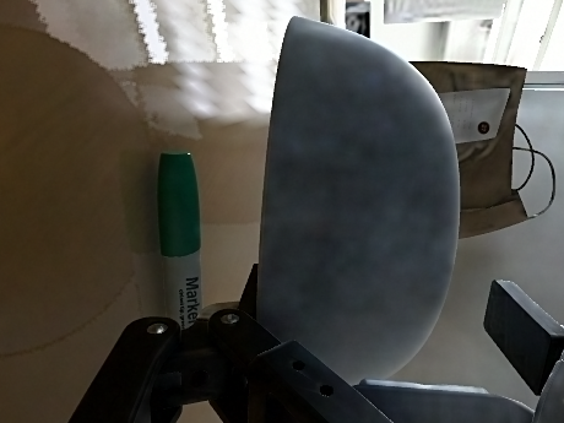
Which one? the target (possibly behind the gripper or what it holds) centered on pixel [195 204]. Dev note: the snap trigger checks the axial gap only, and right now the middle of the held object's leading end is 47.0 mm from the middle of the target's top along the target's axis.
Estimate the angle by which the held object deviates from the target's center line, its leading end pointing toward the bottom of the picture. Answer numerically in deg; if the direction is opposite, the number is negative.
0

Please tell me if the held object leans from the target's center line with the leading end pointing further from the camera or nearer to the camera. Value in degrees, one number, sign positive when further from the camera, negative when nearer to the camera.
-9

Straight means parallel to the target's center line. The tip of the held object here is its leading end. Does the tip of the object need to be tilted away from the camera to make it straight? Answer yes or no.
yes

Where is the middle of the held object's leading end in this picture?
[283, 210]

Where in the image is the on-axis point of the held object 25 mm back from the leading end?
[333, 214]

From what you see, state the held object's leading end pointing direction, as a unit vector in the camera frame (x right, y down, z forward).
[-1.00, -0.08, 0.02]

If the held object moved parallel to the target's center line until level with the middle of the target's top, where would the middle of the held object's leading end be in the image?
[195, 204]
